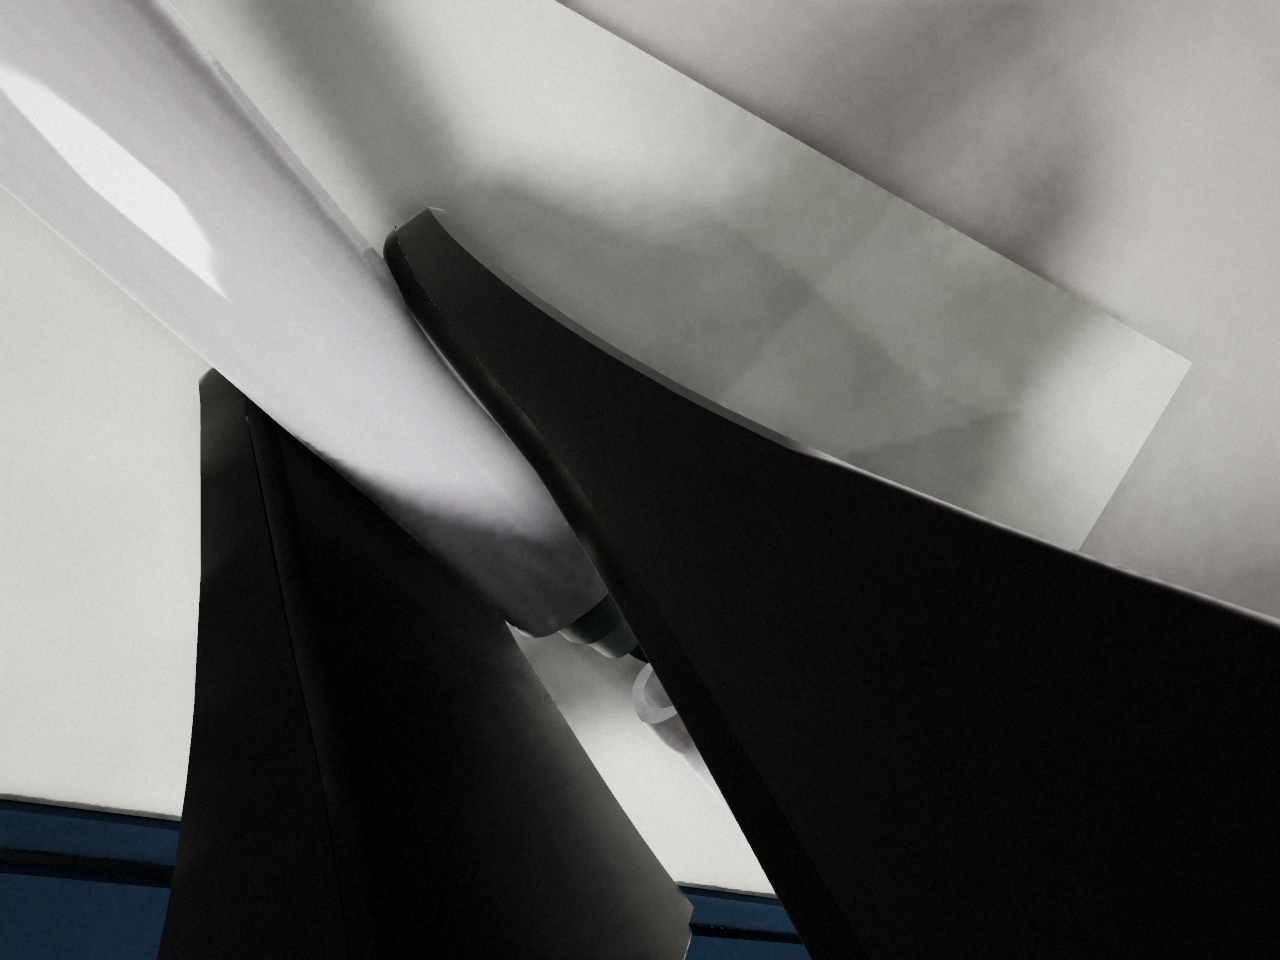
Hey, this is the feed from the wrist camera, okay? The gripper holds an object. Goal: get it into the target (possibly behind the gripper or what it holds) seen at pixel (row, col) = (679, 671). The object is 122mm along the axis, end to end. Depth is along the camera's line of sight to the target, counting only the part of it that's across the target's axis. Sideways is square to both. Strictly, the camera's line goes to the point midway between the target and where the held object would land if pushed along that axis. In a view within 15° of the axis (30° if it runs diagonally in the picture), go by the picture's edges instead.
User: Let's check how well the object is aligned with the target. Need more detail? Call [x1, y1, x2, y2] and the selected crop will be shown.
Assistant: [420, 510, 870, 960]
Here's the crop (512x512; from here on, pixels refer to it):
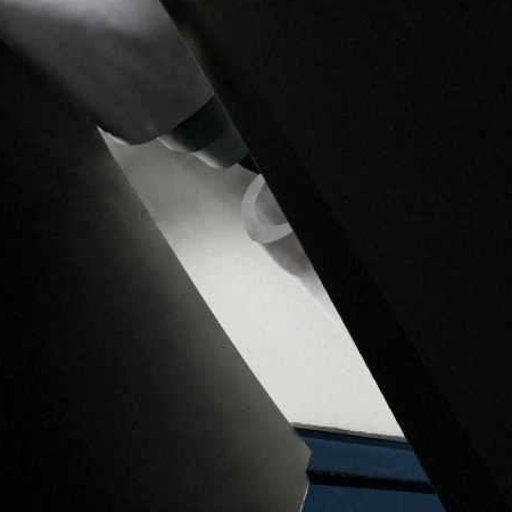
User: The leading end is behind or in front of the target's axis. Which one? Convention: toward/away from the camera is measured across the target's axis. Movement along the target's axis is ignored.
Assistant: in front
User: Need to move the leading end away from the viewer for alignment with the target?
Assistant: yes
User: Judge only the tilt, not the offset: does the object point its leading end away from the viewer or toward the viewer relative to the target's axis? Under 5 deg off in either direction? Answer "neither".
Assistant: away
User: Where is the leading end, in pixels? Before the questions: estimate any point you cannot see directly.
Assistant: (259, 172)
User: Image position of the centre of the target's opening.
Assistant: (286, 192)
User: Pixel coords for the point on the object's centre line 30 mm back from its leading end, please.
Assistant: (118, 28)
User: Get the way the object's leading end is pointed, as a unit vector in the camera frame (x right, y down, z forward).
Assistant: [0.48, 0.66, 0.57]
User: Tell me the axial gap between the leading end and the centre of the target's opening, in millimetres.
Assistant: 14.0 mm
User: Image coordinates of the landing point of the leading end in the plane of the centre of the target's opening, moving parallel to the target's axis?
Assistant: (316, 240)
